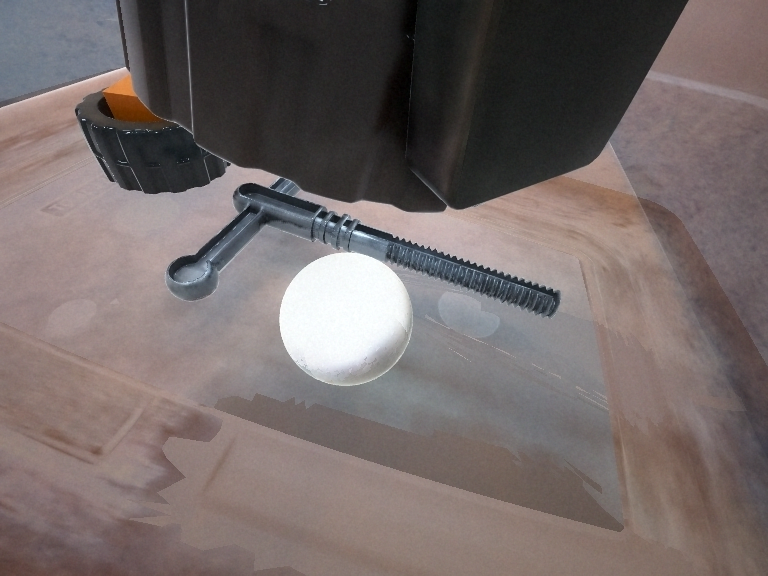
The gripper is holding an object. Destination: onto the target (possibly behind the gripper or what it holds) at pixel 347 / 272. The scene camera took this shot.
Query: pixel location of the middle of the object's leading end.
[341, 116]
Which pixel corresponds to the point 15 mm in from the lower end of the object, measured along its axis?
[363, 13]
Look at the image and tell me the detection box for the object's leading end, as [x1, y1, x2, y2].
[127, 47, 497, 218]
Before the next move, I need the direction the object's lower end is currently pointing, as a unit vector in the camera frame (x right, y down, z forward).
[-0.31, 0.69, 0.65]
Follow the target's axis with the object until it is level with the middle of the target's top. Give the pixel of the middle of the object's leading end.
[343, 256]
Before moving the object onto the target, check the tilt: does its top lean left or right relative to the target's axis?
Right
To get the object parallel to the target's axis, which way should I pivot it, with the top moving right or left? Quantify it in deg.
Left, 14 deg
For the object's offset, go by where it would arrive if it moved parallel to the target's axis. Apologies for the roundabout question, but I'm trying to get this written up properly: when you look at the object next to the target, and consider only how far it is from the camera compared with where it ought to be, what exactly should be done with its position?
Move it closer to the camera
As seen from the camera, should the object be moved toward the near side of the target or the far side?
near
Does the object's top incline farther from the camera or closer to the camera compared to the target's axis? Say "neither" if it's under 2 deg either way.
Farther
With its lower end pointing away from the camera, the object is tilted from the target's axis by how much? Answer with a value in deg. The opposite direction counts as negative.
-3
